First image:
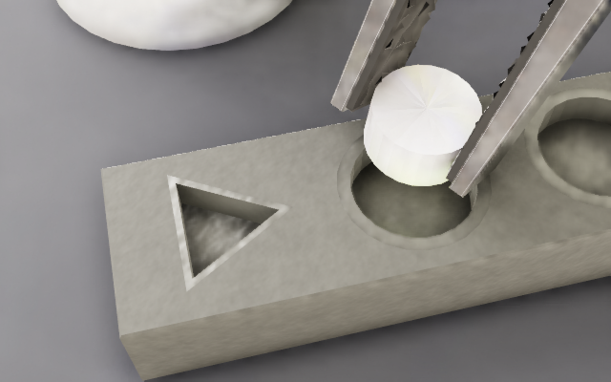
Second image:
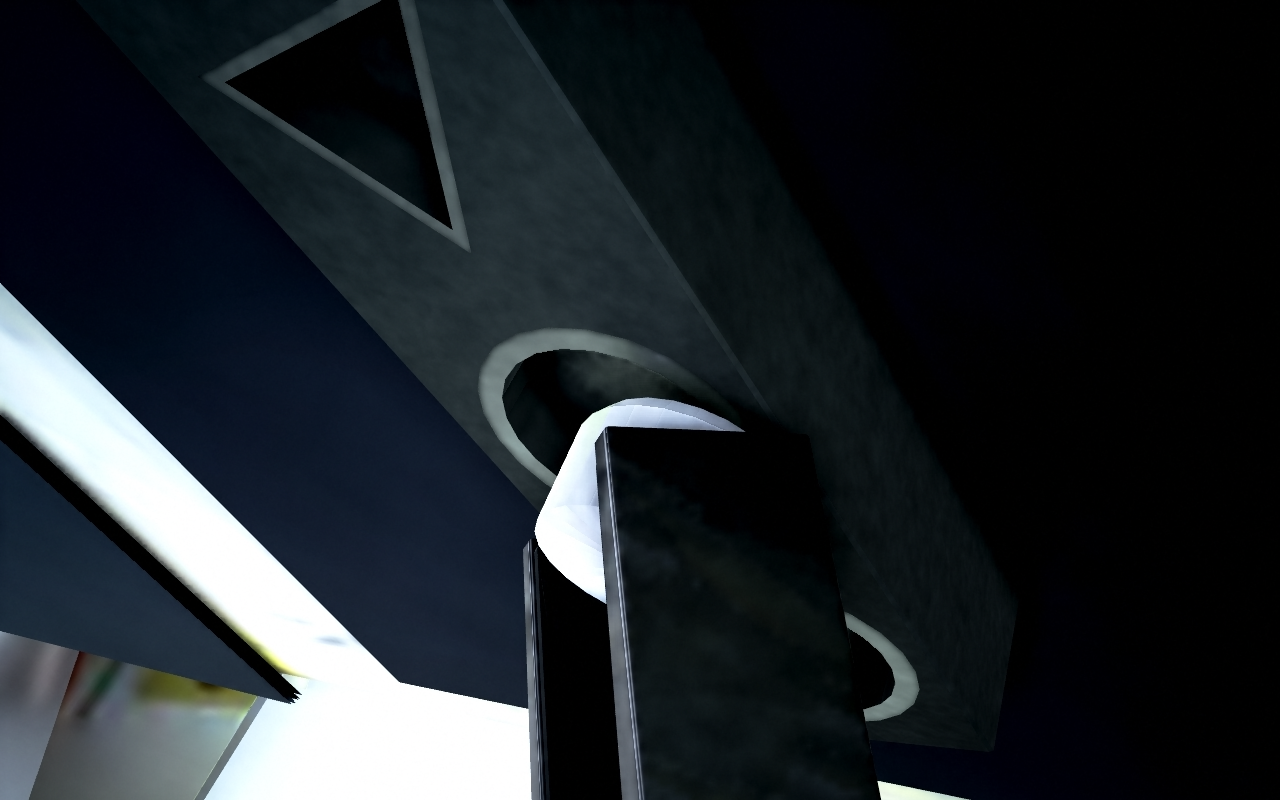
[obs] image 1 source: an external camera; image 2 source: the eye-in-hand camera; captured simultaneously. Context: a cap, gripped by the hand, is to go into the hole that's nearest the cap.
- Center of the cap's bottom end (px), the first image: (416,144)
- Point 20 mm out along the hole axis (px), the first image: (422,137)
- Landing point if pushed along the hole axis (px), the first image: (415,149)
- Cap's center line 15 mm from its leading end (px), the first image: (426,111)
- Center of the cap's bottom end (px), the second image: (690,463)
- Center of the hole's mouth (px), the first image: (413,182)
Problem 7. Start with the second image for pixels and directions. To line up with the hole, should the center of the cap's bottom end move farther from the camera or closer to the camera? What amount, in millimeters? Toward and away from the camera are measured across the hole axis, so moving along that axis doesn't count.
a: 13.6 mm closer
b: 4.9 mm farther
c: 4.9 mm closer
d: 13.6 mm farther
b
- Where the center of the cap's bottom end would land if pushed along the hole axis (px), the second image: (695,451)
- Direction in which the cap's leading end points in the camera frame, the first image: [-0.05, 0.51, 0.86]
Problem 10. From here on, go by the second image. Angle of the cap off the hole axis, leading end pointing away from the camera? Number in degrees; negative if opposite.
-4
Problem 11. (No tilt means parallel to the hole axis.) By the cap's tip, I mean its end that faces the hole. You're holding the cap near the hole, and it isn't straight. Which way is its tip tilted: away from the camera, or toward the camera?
toward
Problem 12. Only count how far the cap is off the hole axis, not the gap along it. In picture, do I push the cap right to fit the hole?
No
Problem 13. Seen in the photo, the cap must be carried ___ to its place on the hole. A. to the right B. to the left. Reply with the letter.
B
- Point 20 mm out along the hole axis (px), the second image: (557,564)
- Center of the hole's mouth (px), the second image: (617,439)
